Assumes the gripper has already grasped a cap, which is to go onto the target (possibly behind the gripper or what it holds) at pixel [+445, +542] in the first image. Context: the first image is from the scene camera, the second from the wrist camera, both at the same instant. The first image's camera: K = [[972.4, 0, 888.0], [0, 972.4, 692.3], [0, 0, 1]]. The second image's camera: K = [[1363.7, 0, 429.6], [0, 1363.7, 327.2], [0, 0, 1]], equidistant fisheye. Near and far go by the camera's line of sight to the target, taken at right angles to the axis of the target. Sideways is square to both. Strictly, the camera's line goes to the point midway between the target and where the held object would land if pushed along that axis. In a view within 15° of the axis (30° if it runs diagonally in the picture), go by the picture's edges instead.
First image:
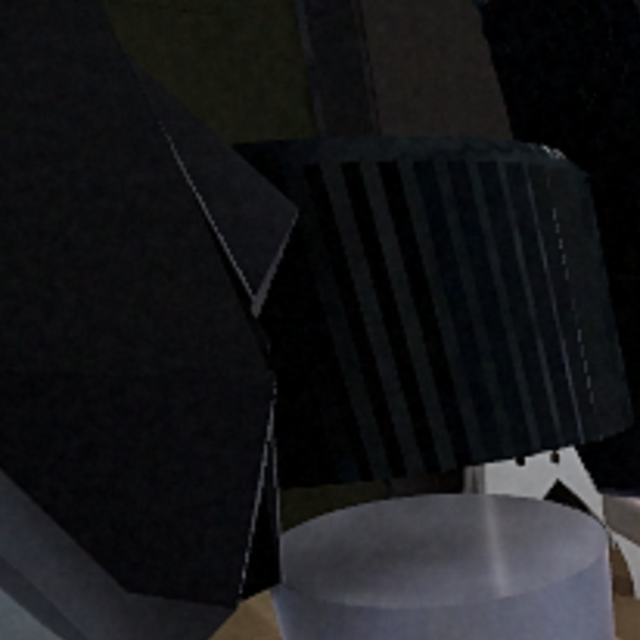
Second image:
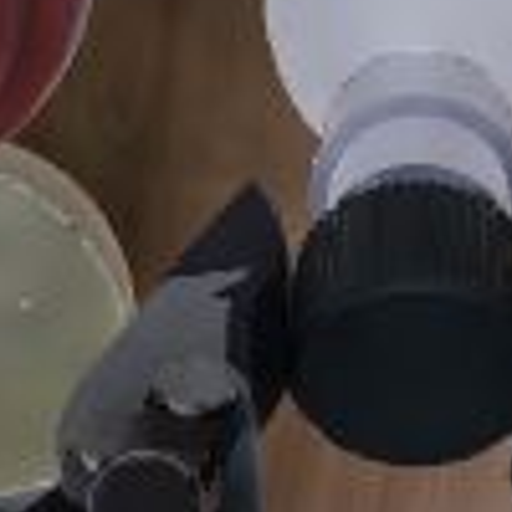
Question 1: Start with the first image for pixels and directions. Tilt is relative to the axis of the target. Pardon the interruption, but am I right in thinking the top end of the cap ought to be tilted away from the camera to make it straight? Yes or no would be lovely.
No
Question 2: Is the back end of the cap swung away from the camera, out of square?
Yes
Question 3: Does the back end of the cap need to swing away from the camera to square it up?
No
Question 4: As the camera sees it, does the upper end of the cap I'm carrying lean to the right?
No
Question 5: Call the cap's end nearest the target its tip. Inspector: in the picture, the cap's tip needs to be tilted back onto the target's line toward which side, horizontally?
Left
